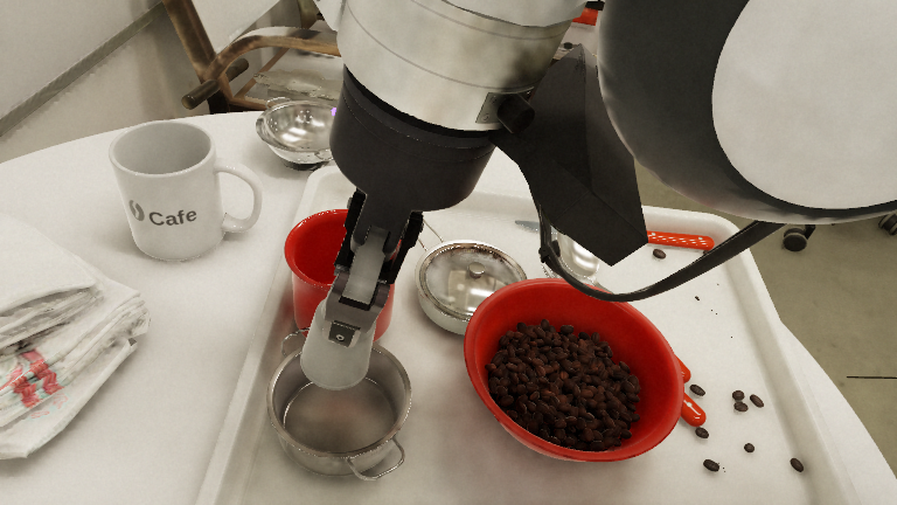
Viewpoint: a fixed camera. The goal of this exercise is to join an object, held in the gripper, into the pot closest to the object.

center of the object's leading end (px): [334, 360]
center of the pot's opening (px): [340, 392]
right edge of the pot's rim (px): [405, 390]
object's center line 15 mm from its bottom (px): [338, 348]
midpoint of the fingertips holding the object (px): [346, 314]
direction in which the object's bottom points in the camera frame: [-0.27, 0.67, 0.69]
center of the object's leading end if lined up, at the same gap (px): [340, 377]
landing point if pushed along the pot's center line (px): [334, 375]
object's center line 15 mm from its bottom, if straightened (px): [334, 347]

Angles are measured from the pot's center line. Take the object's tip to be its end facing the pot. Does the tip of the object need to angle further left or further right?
Further right

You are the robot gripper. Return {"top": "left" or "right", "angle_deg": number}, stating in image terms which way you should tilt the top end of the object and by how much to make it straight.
{"top": "left", "angle_deg": 8.0}

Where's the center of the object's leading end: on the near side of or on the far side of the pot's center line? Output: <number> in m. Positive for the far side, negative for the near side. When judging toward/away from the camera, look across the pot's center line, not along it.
+0.014

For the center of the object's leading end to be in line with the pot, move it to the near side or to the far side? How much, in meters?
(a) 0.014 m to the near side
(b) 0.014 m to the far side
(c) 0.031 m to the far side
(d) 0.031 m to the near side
a

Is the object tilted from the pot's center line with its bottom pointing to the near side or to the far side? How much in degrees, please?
far side, 3.0°

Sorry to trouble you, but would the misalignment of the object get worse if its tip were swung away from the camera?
Yes

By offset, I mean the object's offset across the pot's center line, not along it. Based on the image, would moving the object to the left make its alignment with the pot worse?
Yes
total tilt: 8.6°
